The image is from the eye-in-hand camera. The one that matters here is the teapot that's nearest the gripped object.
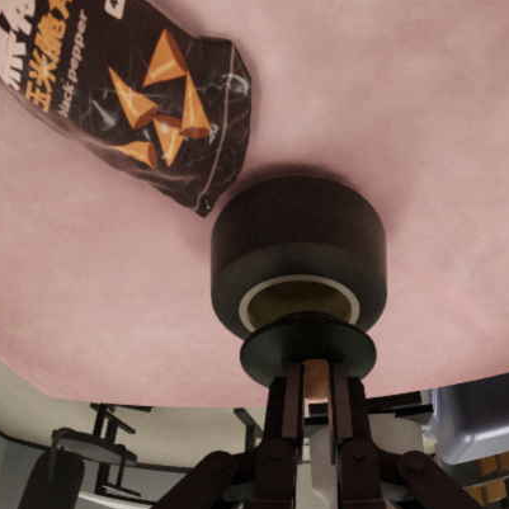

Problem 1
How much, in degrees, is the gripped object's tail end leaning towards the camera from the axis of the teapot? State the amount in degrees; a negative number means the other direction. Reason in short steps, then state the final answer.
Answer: If it were straight, the gripped object would be seen about 58° from end-on
It's seen about 53° from end-on
Its tail end leans 58 - 53 = 5° towards the camera, so its leading end points away from the camera
Final answer: 5
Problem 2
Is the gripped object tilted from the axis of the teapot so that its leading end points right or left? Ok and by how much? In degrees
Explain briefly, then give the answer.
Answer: Leading end at (307, 340)
20 mm back along its center line: (308, 377)
If it were straight, that would be at (309, 378)
The difference has a component of 0.6 px left
At about 2.35 px/mm, that's 0.6 / 2.35 = 0.3 mm
Its tail end leans asin(0.3 / 20) = 1° that way, so its leading end points right
Final answer: 1° right
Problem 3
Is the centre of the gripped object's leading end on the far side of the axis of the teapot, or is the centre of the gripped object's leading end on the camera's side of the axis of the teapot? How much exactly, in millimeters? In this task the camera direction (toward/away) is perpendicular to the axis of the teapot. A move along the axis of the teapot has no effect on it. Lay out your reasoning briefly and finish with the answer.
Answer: Leading end at (307, 340), teapot at (299, 315)
Gap along the axis ≈ 13.6 mm
Pushed straight in, it lands at (307, 316)
Its miss has a component of 0.9 px away from the camera
Scale that way ≈ 1.21 px/mm
Offset = 0.9 / 1.21 = 0.7 mm
Final answer: 0.7 mm to the far side
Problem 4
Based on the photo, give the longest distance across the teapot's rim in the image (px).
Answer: 105
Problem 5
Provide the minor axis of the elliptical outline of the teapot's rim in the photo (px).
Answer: 61
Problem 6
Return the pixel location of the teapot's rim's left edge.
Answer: (246, 316)
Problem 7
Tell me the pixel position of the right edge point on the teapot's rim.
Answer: (352, 313)
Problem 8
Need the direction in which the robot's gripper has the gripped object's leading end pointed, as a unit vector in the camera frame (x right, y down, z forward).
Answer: [-0.02, -0.62, 0.79]
